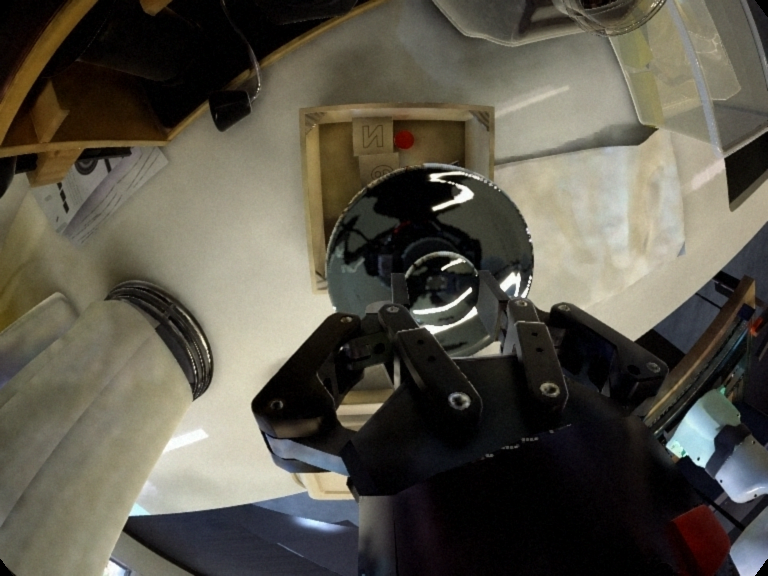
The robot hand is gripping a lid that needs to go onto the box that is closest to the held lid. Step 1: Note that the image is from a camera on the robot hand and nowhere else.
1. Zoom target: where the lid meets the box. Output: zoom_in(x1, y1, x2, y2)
zoom_in(210, 30, 630, 450)
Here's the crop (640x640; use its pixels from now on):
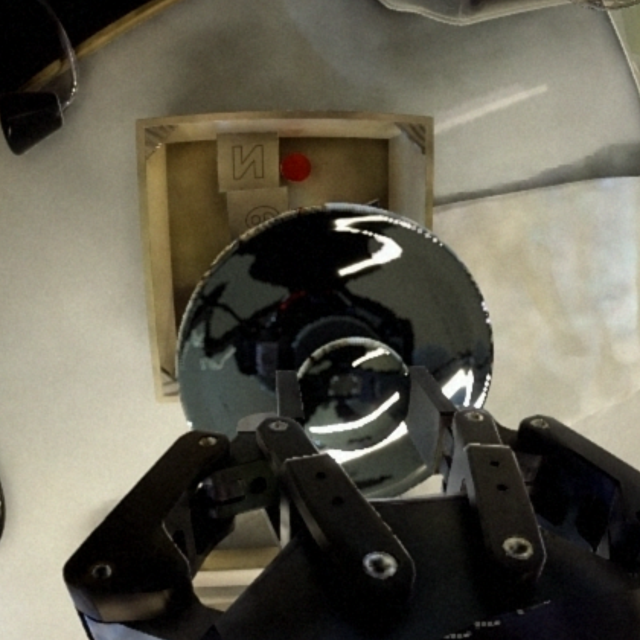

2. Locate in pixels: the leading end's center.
(336, 362)

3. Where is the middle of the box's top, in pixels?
(291, 258)

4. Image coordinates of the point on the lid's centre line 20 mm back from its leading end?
(344, 378)

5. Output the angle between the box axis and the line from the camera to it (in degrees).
8.8

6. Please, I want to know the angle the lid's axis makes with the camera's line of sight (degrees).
19.7

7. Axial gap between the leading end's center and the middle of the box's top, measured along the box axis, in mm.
Can't tell exactly when looking along the axis: roughly 11 to 34 mm. A look from the side would settle it.

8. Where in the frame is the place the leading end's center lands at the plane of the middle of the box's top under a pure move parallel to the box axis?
(326, 344)

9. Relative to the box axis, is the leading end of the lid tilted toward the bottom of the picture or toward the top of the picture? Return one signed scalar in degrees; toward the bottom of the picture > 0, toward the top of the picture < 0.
0.8

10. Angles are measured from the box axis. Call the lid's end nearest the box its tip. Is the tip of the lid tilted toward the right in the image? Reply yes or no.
yes

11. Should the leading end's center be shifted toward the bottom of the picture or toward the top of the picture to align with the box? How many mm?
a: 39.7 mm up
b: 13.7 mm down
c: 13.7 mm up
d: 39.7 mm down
a

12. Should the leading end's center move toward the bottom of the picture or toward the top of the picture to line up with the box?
Up
